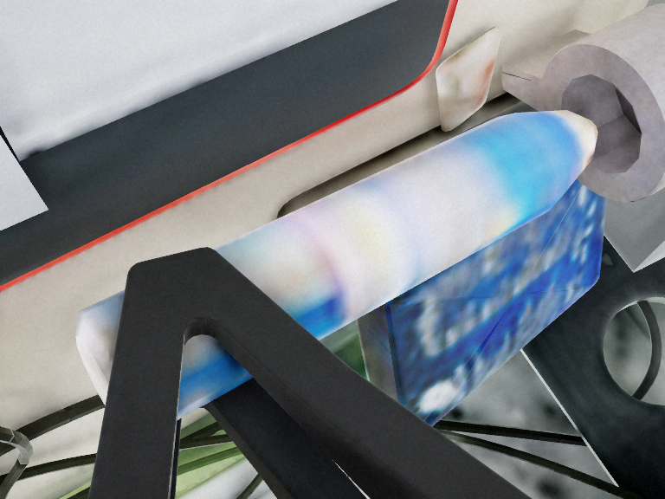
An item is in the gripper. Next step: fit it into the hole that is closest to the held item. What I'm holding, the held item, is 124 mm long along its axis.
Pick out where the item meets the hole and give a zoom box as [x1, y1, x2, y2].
[265, 0, 665, 400]
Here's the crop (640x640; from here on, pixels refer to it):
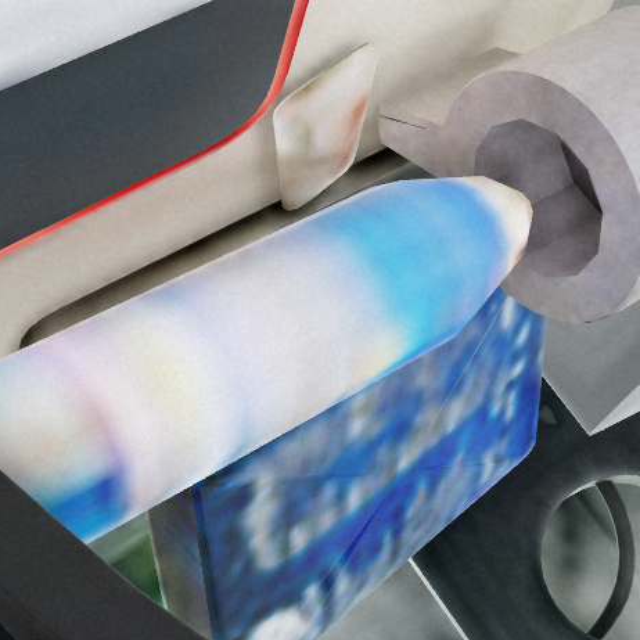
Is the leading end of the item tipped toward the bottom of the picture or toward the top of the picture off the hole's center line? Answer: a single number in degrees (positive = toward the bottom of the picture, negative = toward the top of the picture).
1
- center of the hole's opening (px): [534, 200]
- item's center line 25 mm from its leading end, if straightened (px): [385, 278]
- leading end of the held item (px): [515, 209]
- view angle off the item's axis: 44°
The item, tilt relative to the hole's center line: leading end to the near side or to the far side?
far side
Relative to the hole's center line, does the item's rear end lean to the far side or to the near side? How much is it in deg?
near side, 8°
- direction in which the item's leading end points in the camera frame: [0.80, -0.40, 0.44]
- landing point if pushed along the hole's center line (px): [533, 200]
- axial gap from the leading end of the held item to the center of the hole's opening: 0.3 cm
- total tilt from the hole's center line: 8°
